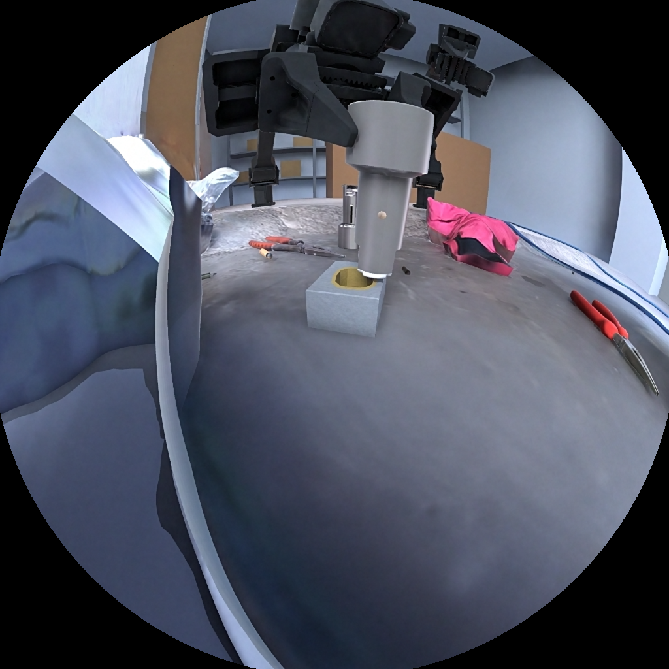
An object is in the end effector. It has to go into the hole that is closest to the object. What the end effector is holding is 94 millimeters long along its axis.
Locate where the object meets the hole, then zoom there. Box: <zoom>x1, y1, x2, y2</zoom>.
<zoom>230, 30, 530, 330</zoom>
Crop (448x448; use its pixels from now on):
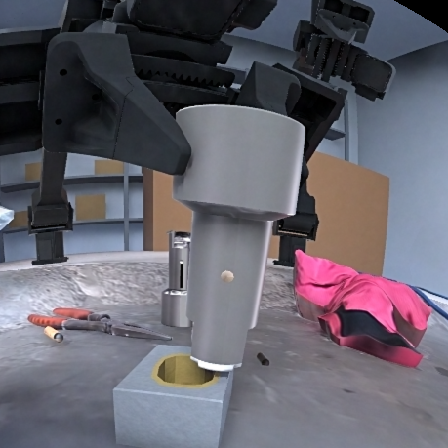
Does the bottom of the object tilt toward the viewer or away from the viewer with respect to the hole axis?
away
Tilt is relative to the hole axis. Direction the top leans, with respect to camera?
Toward the camera.
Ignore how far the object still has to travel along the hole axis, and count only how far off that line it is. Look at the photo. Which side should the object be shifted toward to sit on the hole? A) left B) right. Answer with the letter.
A
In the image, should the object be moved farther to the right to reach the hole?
No
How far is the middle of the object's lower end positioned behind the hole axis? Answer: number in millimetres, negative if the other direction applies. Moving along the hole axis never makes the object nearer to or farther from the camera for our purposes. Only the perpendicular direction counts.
6
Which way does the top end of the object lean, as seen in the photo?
Right
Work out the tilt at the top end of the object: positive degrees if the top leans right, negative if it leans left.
+2.9°
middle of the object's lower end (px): (216, 353)
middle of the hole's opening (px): (187, 368)
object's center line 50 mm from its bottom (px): (230, 234)
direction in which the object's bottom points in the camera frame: [-0.03, 0.72, 0.69]
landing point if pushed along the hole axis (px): (215, 365)
